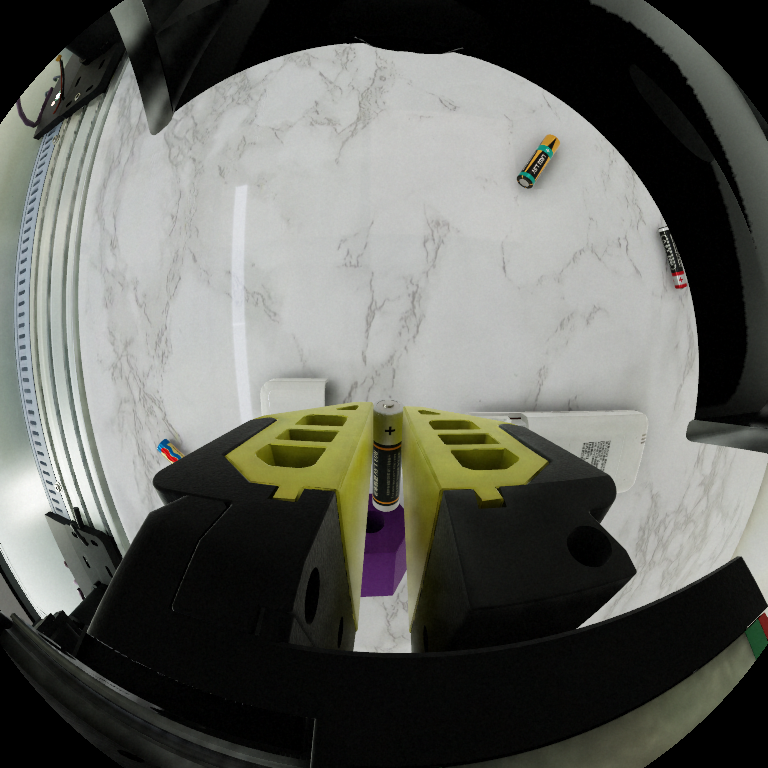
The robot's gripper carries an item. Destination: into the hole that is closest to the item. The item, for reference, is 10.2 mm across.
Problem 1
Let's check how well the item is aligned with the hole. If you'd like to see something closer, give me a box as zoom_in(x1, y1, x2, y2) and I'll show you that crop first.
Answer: zoom_in(330, 420, 460, 550)
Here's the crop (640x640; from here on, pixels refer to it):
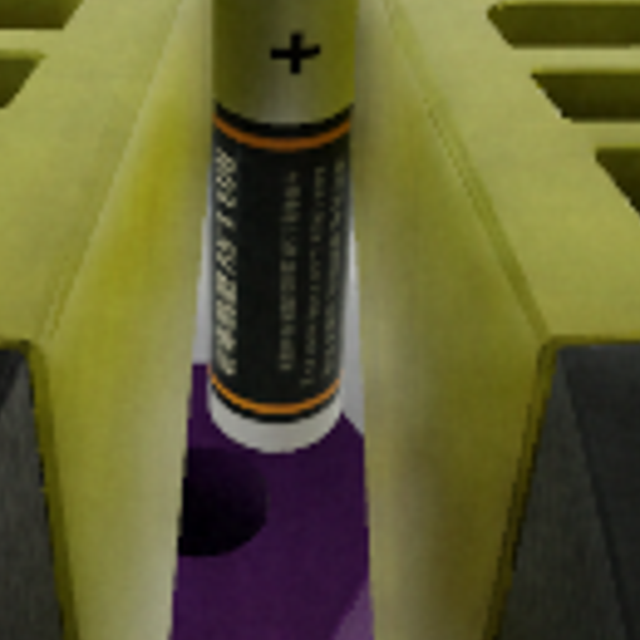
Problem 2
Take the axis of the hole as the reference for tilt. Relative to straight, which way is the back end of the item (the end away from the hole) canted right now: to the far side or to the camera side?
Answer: Far side
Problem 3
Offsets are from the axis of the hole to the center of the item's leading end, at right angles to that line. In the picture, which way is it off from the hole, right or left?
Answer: right
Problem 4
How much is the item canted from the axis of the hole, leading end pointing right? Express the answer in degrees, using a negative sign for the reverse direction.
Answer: -1
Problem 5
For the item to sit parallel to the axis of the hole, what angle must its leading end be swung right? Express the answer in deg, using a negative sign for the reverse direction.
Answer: 1
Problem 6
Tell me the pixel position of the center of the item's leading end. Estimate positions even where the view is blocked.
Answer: (274, 408)
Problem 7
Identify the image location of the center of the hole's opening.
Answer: (201, 500)
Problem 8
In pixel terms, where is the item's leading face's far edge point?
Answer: (272, 362)
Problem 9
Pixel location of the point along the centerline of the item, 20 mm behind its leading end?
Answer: (280, 218)
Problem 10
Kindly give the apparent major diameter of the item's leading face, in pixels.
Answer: 131 px
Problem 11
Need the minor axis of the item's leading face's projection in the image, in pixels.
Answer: 94 px
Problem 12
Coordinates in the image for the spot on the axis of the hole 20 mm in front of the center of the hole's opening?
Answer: (194, 352)
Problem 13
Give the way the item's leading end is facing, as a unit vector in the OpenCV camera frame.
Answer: [-0.02, 0.90, 0.44]
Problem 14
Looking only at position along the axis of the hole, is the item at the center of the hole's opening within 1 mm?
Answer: no
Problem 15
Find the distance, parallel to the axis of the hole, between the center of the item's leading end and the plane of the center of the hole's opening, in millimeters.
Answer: 12.1 mm
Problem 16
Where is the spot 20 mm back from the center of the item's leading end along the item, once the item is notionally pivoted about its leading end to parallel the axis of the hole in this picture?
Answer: (276, 235)
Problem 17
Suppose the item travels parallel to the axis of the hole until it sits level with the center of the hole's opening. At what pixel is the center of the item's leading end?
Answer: (273, 493)
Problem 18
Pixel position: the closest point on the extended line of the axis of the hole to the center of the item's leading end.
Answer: (197, 415)
